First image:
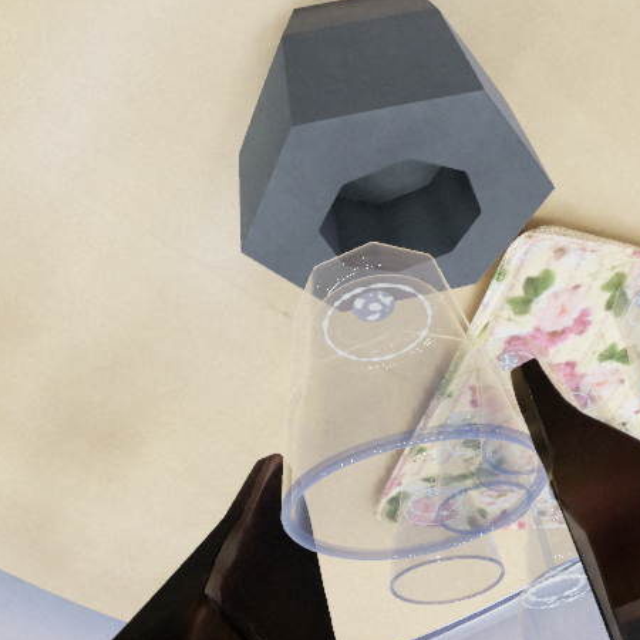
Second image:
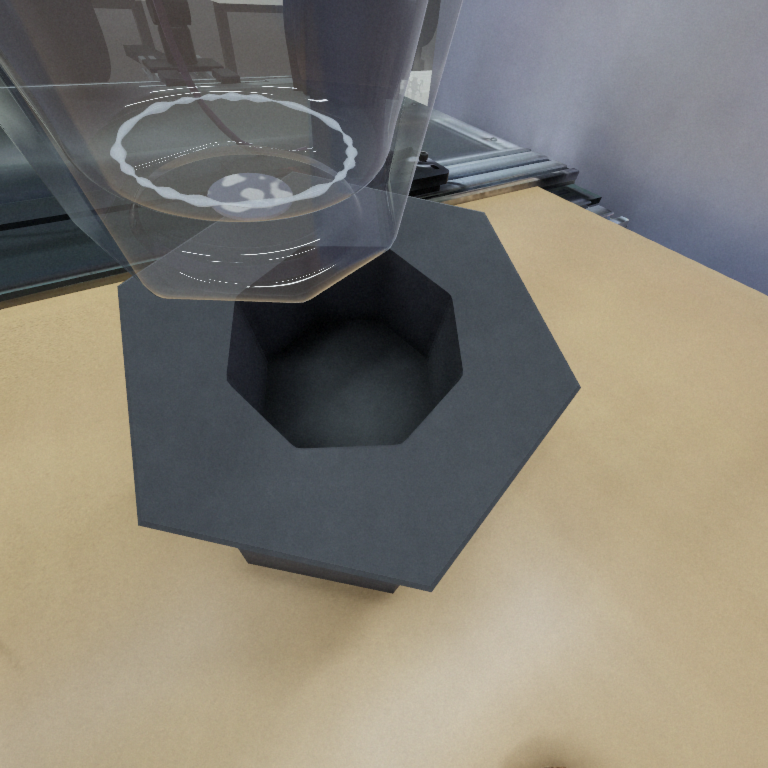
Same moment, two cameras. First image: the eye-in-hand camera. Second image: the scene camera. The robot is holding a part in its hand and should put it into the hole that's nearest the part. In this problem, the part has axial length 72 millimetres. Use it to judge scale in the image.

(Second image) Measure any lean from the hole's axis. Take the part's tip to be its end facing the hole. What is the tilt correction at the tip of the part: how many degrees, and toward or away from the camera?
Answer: 11.0° away from the camera
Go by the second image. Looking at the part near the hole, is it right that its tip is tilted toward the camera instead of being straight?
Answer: Yes
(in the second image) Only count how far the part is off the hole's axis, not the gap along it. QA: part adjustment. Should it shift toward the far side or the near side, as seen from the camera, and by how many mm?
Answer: Near side, 8.6 mm
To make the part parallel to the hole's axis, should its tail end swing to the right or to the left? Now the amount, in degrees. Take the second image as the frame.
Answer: 5.4° left
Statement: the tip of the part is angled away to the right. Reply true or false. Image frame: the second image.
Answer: false
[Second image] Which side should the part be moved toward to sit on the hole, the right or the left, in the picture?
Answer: right
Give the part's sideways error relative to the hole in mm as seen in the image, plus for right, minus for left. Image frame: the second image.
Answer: -13.6 mm
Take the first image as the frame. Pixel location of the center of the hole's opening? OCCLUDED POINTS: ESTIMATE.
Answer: x=402, y=221
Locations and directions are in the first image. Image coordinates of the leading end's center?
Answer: x=372, y=301
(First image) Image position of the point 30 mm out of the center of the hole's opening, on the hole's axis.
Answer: x=421, y=290
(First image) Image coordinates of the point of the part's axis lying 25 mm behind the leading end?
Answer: x=386, y=361
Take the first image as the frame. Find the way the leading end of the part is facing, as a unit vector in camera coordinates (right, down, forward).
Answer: [-0.13, -0.55, 0.82]
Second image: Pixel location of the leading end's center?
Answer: x=253, y=209
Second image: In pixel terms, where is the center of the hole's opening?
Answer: x=347, y=335
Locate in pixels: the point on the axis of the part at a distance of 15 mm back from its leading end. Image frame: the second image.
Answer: x=235, y=105
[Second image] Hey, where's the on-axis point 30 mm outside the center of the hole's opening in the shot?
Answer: x=343, y=246
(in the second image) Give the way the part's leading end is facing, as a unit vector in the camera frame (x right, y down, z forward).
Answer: [-0.12, 0.56, 0.82]
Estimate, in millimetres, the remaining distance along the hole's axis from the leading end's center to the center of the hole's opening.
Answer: 31.7 mm
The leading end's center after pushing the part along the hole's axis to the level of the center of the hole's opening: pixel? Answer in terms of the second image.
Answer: x=285, y=313
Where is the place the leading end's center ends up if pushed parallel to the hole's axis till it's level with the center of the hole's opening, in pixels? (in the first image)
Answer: x=356, y=226
